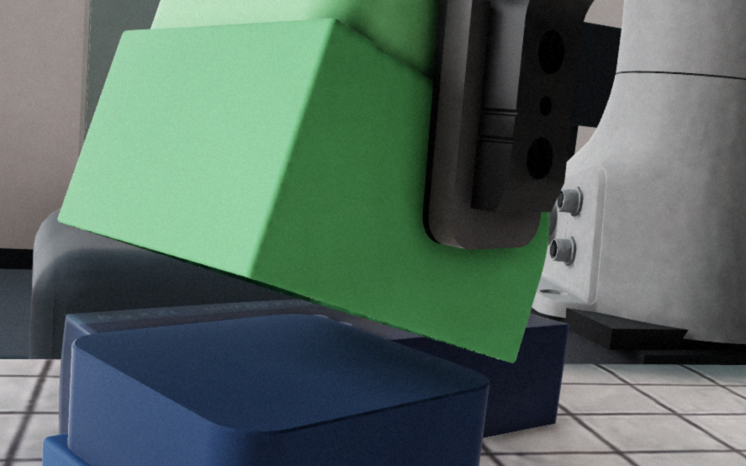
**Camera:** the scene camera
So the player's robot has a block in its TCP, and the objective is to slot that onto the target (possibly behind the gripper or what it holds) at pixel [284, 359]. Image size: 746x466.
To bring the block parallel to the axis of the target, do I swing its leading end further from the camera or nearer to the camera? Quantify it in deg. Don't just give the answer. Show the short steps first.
If it were straight, the block would be seen about 78° from end-on
It's seen about 91° from end-on
Its top leans 91 - 78 = 13° further from the camera, so its leading end points nearer to the camera
=> Further, 13 deg
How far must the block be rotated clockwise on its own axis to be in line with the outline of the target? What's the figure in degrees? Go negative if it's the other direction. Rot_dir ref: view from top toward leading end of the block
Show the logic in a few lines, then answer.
Across its leading end, its midline runs from (136, 244) to (400, 329)
Matched to the target, that would run from (138, 245) to (398, 329)
So it's rolled about 1° clockwise
=> -1
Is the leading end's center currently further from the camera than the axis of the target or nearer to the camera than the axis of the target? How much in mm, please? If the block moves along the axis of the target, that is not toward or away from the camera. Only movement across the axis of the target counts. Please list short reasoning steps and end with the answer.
Leading end at (287, 293), target at (284, 359)
Gap along the axis ≈ 12.7 mm
Pushed straight on, it lands at (281, 360)
Its miss has a component of 1.3 px nearer to the camera
Scale that way ≈ 1.5 px/mm
Offset = 1.3 / 1.5 = 0.9 mm
=> Nearer, 0.9 mm
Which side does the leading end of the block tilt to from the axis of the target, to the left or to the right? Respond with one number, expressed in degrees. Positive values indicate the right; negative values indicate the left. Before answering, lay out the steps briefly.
Leading end at (287, 293)
50 mm back along its center line: (369, 38)
If it were straight, that would be at (310, 11)
The difference has a component of 63.2 px to the right
At about 5.59 px/mm, that's 63.2 / 5.59 = 11.3 mm
Its top leans asin(11.3 / 50) = 13° that way, so its leading end points to the left
=> -13
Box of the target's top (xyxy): [53, 310, 510, 441]
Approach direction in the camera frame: [-0.11, 0.98, 0.16]
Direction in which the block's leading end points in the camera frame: [-0.30, 0.95, -0.08]
